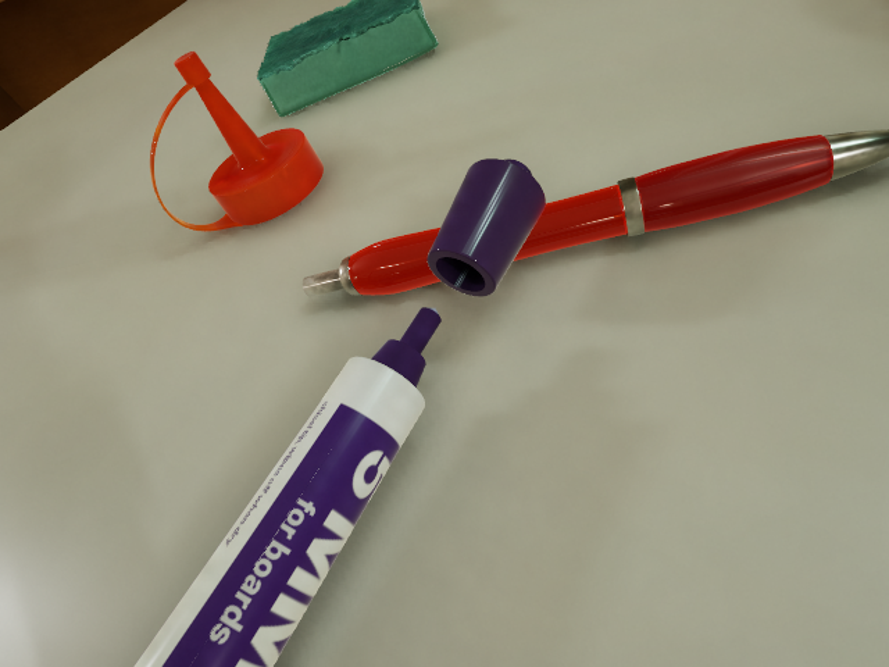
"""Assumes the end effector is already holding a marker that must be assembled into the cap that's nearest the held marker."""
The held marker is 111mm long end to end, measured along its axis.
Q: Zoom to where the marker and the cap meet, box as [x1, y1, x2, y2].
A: [290, 210, 570, 490]
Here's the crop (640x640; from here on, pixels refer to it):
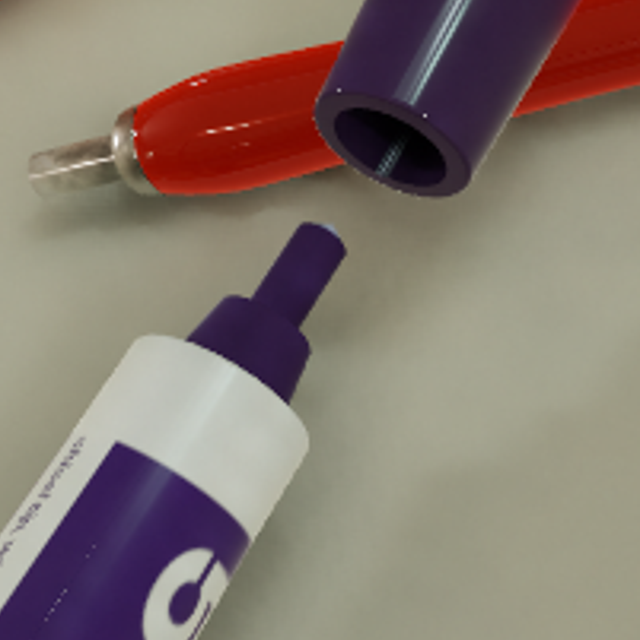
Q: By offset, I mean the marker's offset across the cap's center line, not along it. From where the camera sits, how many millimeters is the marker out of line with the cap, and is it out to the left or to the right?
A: 1.3 mm, to the left
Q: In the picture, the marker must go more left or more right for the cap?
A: More right
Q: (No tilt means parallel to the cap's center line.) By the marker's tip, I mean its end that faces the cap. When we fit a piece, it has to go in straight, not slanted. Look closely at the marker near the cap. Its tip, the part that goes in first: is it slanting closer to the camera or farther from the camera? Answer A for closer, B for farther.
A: B
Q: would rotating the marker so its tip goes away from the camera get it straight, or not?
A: no
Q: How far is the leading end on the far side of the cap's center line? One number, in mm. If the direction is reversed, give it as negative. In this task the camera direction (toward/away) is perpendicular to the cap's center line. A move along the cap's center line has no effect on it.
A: +3.4
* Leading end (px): (332, 224)
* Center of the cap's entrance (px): (389, 148)
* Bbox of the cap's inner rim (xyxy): [333, 107, 446, 186]
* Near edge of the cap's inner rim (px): (404, 121)
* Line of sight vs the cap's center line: 63°
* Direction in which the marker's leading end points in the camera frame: [0.47, -0.77, 0.43]
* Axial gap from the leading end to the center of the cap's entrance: 7.8 mm
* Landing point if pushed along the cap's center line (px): (369, 156)
